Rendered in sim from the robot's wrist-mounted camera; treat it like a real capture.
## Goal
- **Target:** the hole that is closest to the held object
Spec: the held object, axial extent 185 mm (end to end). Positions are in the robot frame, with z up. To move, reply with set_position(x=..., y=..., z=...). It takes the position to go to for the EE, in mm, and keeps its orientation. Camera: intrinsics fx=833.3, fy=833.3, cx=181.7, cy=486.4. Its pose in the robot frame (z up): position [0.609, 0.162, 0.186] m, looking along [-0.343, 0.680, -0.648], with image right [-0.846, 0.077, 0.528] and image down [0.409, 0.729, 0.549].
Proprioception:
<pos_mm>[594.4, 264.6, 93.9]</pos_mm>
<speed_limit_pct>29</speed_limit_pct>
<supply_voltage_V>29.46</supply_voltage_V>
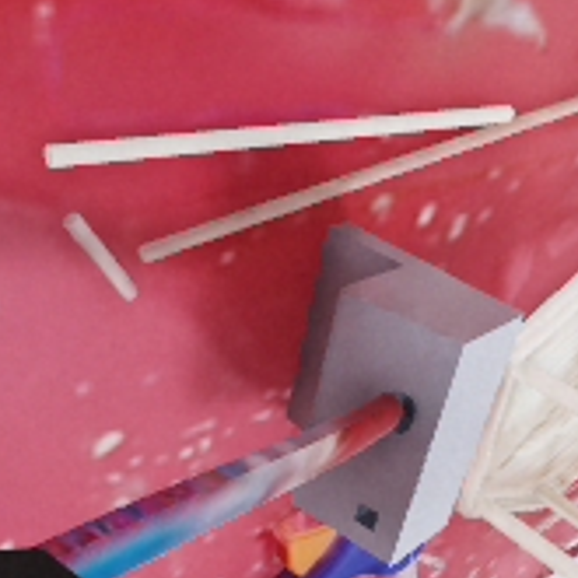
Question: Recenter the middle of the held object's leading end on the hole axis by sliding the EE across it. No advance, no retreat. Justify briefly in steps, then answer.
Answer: Now at [594.4, 264.6, 93.9]
Move by [-0.9, -0.9, 2.8]
x: 594.4 - 0.9 = 593.5
y: 264.6 - 0.9 = 263.7
z: 93.9 + 2.8 = 96.7
Answer: set_position(x=593.5, y=263.7, z=96.7)
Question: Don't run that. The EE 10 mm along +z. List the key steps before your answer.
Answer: Now at [594.4, 264.6, 93.9]
Move by [0.0, 0.0, 10.0]
x: 594.4 + 0.0 = 594.4
y: 264.6 + 0.0 = 264.6
z: 93.9 + 10.0 = 103.9
Answer: set_position(x=594.4, y=264.6, z=103.9)
